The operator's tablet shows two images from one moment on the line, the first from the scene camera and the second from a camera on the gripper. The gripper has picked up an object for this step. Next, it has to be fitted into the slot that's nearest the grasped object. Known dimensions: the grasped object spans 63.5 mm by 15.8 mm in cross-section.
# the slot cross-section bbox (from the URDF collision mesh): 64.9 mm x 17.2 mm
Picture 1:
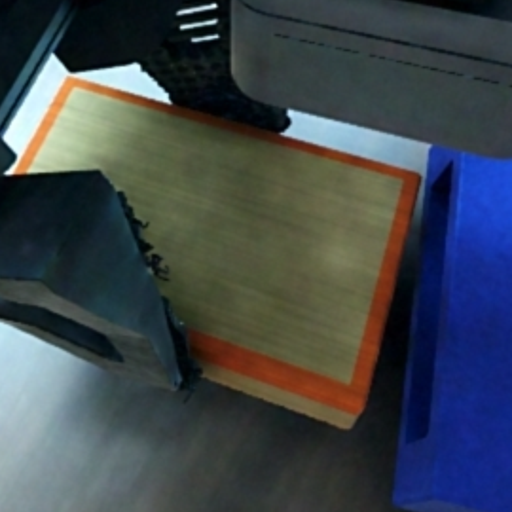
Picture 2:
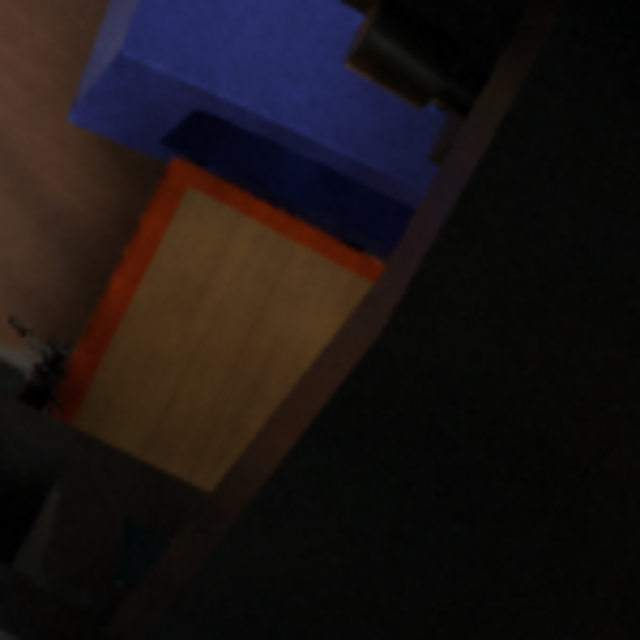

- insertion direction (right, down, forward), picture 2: [0.28, -0.95, 0.13]
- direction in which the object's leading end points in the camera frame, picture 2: [0.42, -0.90, 0.11]

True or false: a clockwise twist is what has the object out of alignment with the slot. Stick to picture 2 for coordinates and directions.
False
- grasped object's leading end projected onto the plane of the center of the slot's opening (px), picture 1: [426, 304]
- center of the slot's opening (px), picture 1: [429, 298]

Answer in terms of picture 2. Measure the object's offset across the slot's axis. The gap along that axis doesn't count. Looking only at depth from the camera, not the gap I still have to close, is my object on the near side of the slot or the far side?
It's on the far side.
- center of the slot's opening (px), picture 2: [356, 207]
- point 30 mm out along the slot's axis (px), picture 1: [298, 270]
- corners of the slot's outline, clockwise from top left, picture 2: [157, 143], [196, 107], [543, 274], [483, 291]
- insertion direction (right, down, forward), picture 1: [0.97, 0.20, -0.15]
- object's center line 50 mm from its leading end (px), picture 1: [184, 231]
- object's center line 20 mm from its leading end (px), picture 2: [293, 368]
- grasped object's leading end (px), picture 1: [388, 296]
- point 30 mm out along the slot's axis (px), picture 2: [311, 380]
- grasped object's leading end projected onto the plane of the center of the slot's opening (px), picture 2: [354, 212]

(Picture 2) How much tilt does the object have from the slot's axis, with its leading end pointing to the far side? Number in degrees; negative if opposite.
-0.6

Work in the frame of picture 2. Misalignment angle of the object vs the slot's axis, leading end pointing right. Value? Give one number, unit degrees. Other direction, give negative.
8.9
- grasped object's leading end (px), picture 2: [342, 259]

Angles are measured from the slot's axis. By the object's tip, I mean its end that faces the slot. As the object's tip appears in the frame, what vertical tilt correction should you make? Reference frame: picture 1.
Tip tilted up

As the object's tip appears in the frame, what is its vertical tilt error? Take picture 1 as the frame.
Tip tilted down

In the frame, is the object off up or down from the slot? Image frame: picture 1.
down

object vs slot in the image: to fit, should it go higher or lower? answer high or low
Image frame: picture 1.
high
